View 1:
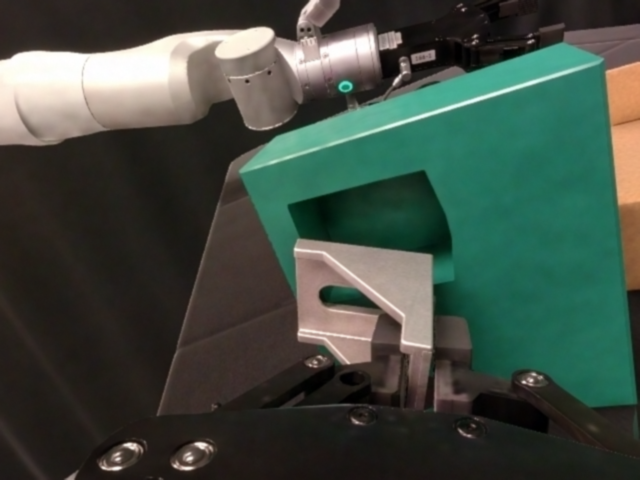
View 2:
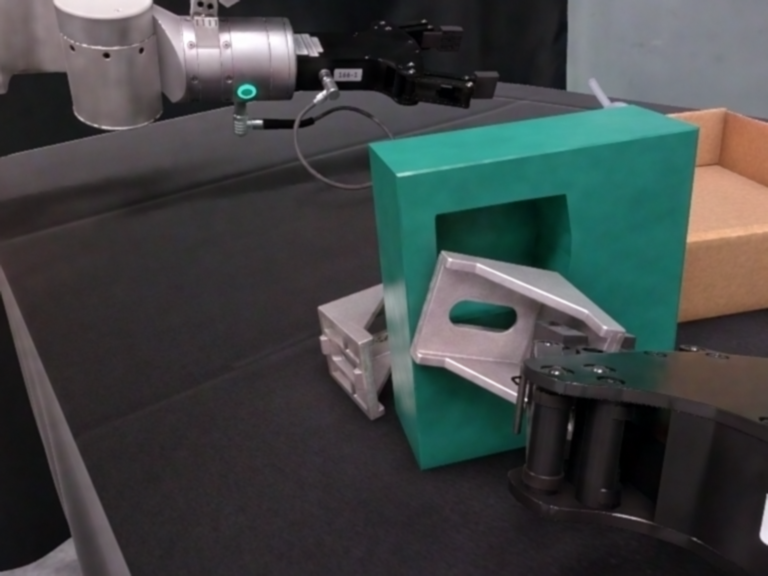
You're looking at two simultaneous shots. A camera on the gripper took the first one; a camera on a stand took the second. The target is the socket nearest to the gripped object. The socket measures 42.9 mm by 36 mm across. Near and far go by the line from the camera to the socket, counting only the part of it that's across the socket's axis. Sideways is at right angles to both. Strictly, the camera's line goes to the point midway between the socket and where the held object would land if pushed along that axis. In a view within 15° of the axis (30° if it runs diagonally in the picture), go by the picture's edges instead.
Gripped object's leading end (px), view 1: [364, 290]
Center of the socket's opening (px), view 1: [374, 242]
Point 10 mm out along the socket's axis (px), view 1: [370, 259]
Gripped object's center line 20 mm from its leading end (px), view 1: [354, 332]
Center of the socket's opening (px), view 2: [505, 259]
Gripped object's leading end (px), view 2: [483, 308]
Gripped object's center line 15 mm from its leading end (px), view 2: [501, 331]
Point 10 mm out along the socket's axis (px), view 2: [518, 272]
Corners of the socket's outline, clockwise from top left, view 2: [434, 214], [573, 191], [569, 298], [440, 324]
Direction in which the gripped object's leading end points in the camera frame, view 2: [-0.22, -0.42, 0.88]
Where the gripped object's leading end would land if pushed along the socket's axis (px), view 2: [482, 308]
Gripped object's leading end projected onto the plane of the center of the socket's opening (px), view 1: [364, 289]
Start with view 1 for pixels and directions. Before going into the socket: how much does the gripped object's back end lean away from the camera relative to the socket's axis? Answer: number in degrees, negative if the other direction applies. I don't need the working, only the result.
0
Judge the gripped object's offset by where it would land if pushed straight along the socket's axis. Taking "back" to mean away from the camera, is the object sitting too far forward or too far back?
too far back
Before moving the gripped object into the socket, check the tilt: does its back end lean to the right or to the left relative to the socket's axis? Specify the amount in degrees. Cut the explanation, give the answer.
0 degrees
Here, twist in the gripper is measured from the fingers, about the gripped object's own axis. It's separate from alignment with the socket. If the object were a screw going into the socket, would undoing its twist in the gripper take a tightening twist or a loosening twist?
It would take a loosening twist of 5 degrees.
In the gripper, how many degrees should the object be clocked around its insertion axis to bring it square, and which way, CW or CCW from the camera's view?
5° CCW
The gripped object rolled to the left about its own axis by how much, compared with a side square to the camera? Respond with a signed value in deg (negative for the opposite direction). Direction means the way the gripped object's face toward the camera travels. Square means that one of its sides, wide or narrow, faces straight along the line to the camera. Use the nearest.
9
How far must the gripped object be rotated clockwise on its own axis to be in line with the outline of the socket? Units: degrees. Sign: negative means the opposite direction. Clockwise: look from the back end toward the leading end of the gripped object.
-20
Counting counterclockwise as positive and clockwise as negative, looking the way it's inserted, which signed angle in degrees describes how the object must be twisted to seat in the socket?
20°
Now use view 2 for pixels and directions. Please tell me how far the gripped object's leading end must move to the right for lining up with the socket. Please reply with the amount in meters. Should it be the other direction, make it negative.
0.0152
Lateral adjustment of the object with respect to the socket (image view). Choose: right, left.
Right
